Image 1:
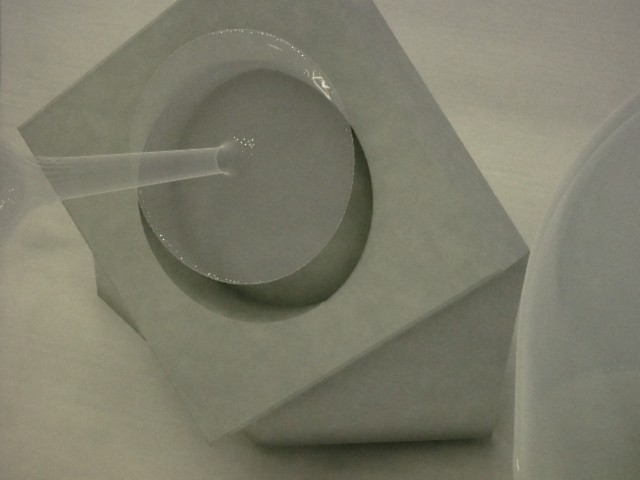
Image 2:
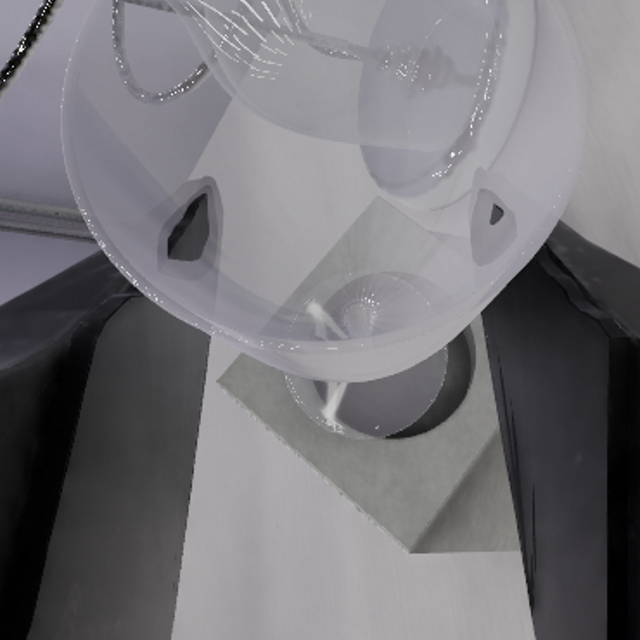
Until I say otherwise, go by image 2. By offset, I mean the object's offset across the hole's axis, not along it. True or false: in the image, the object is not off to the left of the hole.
False

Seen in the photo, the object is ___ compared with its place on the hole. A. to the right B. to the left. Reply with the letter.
B

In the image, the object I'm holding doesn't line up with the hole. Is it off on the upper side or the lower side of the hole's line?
lower

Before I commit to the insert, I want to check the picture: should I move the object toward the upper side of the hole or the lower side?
Move it toward the upper side in the picture.

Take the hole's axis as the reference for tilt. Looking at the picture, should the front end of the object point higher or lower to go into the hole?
lower

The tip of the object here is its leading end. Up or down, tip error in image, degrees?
Up 5°

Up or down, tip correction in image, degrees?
Down 5°
